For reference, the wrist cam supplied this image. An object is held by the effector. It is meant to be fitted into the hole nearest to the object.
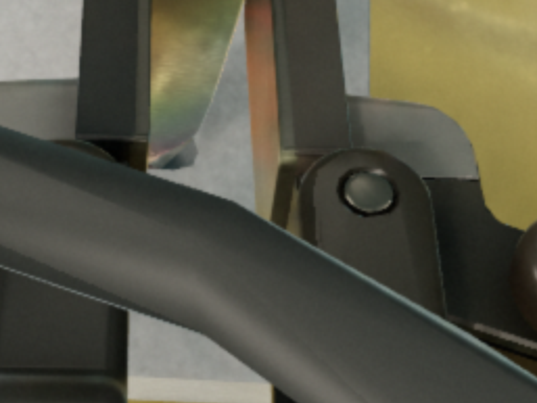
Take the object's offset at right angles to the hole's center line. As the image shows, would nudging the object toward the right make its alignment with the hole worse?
No

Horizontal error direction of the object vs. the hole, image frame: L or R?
L

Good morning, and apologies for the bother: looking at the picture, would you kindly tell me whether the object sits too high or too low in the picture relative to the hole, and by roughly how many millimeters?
Too low, by 3.4 mm

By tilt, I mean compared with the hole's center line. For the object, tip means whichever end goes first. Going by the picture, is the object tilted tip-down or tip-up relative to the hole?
tip-down

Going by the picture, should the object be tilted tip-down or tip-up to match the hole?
tip-up

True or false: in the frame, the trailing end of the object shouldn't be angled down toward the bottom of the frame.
False

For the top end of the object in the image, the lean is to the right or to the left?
left

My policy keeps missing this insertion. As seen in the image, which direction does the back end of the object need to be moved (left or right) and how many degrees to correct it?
Right, 9 degrees
